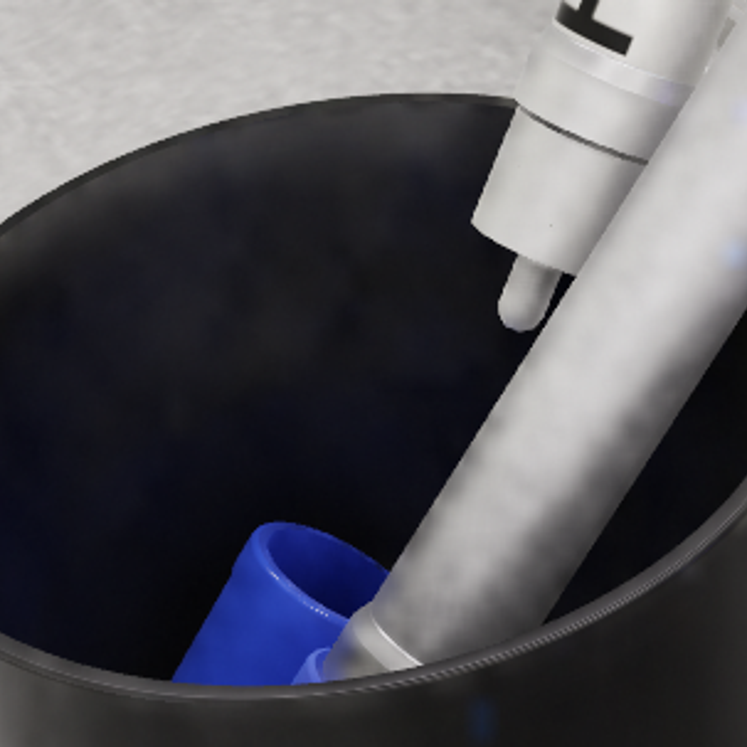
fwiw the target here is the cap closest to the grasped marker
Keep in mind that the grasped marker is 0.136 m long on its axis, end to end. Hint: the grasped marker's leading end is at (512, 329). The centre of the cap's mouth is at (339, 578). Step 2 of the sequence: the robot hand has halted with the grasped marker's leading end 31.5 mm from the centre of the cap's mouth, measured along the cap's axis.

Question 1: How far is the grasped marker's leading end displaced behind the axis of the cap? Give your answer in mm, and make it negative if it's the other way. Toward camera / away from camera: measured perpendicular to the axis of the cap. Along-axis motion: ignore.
-7.5
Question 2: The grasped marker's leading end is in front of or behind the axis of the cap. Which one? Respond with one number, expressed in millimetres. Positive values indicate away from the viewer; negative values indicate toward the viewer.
-7.5
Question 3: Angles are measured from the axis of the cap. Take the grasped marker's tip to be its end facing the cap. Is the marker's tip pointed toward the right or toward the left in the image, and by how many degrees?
Toward the right, 9°
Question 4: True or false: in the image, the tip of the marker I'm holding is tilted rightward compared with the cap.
True
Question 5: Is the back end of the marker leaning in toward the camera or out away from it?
away
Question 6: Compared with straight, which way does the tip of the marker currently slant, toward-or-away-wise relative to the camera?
Toward the camera
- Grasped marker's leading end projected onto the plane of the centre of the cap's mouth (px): (338, 615)
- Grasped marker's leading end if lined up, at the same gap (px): (510, 296)
